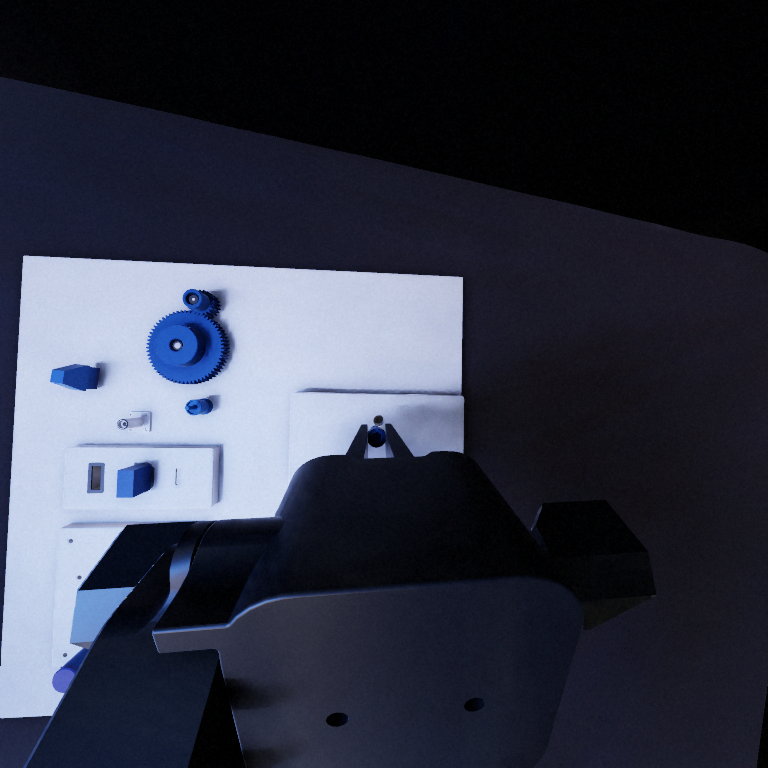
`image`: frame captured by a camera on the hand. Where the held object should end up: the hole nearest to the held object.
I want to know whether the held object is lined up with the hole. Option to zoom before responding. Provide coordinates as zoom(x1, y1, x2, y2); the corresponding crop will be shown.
zoom(320, 370, 420, 470)
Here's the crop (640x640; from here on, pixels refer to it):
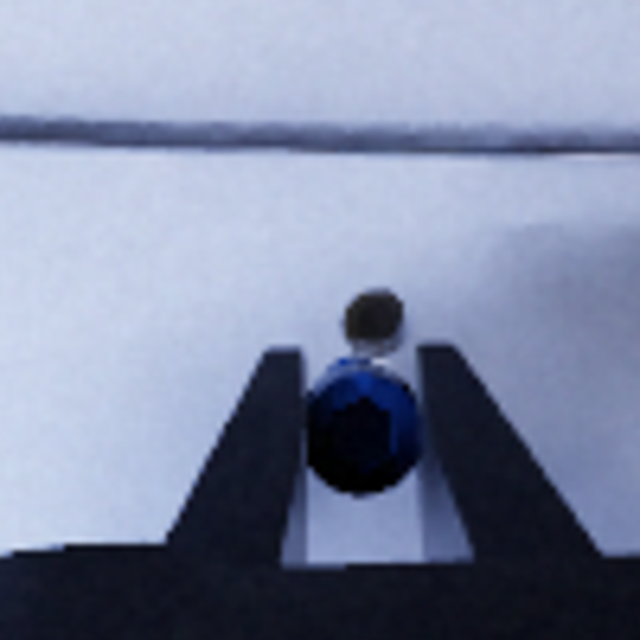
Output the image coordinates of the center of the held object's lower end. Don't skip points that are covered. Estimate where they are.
(353, 388)
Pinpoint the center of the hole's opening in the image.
(376, 323)
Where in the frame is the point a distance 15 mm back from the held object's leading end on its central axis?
(358, 411)
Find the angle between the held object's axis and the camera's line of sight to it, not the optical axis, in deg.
10
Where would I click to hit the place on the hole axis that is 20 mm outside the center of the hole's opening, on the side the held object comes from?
(382, 343)
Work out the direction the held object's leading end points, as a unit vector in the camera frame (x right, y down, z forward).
[-0.07, 0.02, 1.00]
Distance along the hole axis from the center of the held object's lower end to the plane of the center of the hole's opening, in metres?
Unclear when looking along the axis: about 0.0200 to 0.0430 m. A look from the side would settle it.
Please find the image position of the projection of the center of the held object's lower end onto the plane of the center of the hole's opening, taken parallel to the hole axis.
(348, 357)
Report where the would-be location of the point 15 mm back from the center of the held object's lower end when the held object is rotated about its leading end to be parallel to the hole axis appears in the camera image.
(356, 410)
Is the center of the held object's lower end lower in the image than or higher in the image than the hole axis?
Lower
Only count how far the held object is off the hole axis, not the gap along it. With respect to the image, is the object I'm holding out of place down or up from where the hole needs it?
down
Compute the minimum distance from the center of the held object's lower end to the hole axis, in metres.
0.0058
